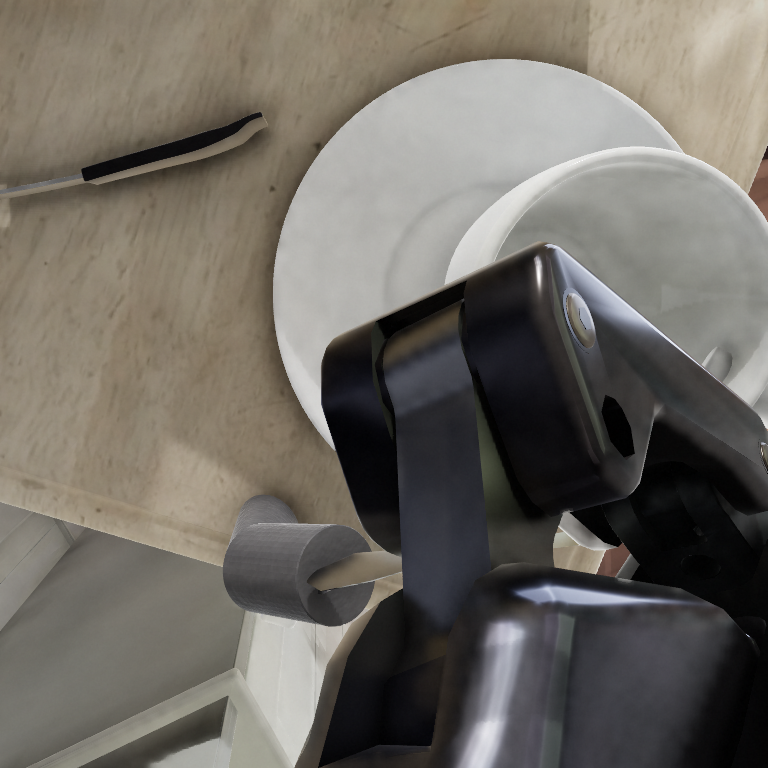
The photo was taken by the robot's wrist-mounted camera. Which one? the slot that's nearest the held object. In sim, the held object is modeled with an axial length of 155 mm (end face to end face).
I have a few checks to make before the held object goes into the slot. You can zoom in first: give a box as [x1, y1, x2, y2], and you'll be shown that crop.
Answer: [210, 500, 430, 720]
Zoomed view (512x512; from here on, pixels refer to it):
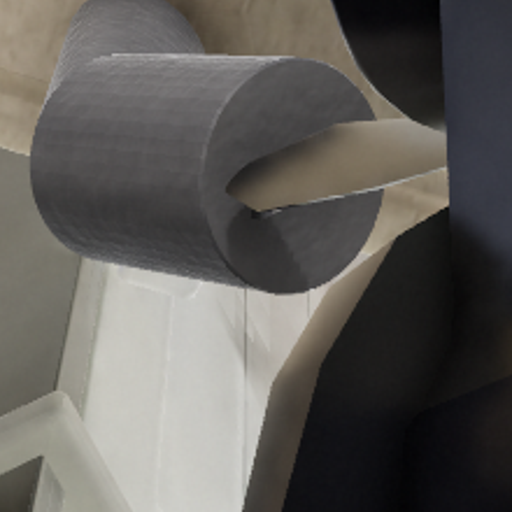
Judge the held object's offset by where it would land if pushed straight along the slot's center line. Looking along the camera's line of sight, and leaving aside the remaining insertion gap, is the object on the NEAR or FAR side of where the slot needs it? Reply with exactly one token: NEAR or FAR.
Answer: NEAR
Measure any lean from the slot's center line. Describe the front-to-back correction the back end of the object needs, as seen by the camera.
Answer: Leaning away from the camera
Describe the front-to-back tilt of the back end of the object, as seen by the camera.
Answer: Leaning toward the camera
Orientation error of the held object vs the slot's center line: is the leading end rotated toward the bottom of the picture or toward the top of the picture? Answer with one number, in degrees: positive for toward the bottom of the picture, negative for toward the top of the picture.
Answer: 7
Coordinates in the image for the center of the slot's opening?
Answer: (297, 175)
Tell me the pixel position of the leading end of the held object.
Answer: (242, 175)
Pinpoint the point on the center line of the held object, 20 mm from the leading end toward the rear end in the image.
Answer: (322, 164)
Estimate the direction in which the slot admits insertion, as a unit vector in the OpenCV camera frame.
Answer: [-0.65, 0.12, 0.75]
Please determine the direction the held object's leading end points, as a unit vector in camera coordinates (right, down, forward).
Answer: [-0.60, 0.26, 0.76]
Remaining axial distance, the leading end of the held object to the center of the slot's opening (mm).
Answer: 3 mm
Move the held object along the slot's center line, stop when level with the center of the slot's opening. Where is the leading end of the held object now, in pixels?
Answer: (228, 174)
